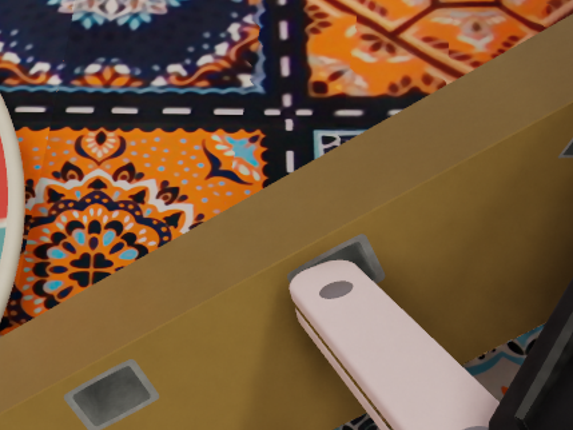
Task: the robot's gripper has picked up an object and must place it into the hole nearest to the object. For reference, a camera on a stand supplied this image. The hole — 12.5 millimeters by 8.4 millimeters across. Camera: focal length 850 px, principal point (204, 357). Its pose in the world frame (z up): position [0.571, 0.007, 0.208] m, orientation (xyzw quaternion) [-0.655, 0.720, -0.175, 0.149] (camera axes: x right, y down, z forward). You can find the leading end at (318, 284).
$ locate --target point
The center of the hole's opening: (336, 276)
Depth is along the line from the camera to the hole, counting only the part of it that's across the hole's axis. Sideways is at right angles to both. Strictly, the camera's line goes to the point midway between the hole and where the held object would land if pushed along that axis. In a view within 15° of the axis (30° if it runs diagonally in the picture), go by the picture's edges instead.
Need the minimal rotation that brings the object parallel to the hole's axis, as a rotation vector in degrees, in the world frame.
[-4, -1, -6]

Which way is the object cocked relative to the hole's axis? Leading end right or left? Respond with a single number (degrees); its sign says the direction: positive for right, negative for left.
-7

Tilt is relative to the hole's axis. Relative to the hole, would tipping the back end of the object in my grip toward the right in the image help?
No

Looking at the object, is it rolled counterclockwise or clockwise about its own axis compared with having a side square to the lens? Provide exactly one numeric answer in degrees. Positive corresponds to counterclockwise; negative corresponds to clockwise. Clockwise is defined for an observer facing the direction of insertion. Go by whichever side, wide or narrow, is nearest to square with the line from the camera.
-23

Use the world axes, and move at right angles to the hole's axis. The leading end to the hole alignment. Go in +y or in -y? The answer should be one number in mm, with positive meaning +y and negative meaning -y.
-3.6

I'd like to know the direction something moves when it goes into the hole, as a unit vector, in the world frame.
[0.83, 0.00, -0.56]

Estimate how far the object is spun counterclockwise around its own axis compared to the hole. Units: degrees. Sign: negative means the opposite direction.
-12

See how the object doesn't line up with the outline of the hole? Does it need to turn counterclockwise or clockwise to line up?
counterclockwise
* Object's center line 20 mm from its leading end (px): (361, 333)
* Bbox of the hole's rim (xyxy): [294, 239, 378, 311]
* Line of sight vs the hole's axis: 27°
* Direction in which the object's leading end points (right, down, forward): [-0.22, -0.45, 0.87]
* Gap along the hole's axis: 1.8 mm
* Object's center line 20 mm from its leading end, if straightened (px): (345, 337)
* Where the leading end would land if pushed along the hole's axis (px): (316, 279)
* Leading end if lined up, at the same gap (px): (338, 280)
